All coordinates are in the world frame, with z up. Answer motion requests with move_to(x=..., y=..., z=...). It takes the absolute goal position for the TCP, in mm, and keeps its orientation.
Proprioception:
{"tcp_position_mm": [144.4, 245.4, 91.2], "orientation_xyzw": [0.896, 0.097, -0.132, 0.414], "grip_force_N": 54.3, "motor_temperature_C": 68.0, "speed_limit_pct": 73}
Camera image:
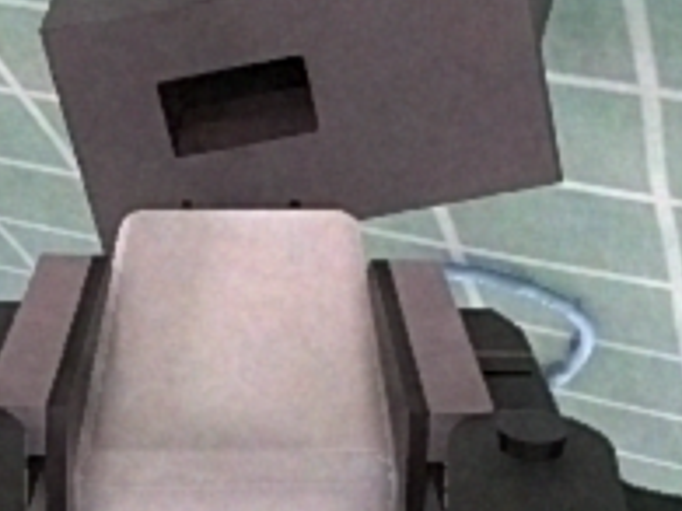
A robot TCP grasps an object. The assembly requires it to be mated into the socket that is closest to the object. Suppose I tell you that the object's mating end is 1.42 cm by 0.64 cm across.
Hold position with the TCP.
move_to(x=144.4, y=245.4, z=91.2)
